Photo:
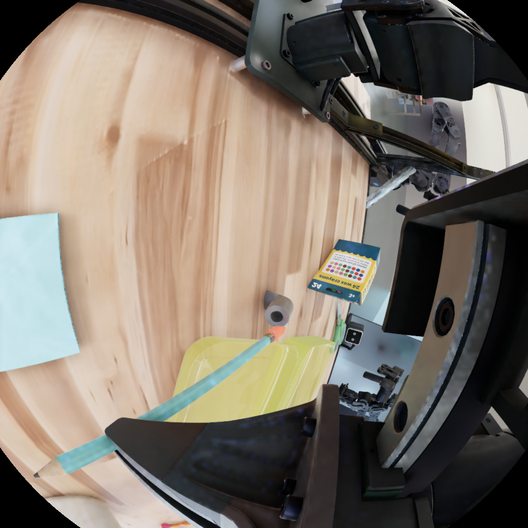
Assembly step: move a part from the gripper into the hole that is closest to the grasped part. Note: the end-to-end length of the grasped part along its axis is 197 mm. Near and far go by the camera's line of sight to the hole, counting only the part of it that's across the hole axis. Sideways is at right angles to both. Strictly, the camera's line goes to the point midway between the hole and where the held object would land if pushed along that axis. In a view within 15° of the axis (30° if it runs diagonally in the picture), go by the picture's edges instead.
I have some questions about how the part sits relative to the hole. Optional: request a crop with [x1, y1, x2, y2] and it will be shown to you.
[230, 270, 330, 370]
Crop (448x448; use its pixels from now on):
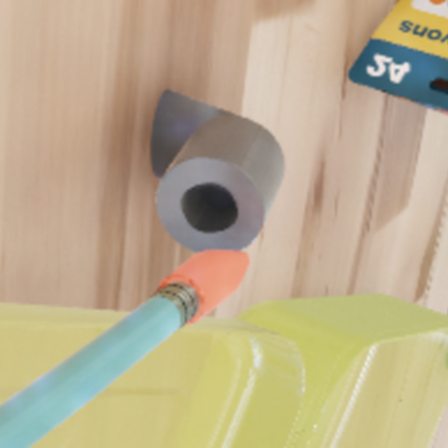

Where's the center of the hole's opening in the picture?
(209, 208)

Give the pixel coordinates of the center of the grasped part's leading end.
(230, 260)

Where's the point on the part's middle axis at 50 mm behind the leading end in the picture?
(107, 357)

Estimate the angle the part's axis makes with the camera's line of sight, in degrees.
29.5°

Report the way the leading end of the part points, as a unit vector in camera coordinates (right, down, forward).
[0.45, -0.05, 0.89]

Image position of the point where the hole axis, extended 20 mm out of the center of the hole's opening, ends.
(181, 256)

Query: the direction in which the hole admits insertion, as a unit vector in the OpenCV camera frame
[0.30, -0.24, 0.92]

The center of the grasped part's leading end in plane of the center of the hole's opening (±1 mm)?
no

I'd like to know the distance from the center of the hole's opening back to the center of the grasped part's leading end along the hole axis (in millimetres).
6.3 mm

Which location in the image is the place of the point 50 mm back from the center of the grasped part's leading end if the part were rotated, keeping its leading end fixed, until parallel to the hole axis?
(154, 413)

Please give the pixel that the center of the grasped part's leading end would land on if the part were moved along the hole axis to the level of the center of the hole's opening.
(237, 245)

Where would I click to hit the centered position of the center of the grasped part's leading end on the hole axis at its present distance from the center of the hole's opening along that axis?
(201, 222)

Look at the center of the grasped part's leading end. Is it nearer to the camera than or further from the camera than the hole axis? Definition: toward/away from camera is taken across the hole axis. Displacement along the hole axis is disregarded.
further

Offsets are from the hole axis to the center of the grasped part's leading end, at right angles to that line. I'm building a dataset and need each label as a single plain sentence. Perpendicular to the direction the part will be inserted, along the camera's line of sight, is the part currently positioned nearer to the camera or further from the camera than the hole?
It is positioned further from the camera.

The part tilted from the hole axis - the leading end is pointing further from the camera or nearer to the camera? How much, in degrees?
further, 5.7°

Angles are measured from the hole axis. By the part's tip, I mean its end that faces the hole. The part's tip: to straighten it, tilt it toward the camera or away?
Toward, by 5.7°.

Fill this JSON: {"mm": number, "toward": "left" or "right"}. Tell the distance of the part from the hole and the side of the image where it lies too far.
{"mm": 8.6, "toward": "right"}

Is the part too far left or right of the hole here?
right

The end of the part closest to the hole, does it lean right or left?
It leans right.

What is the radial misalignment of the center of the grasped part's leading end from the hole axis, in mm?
10.0 mm
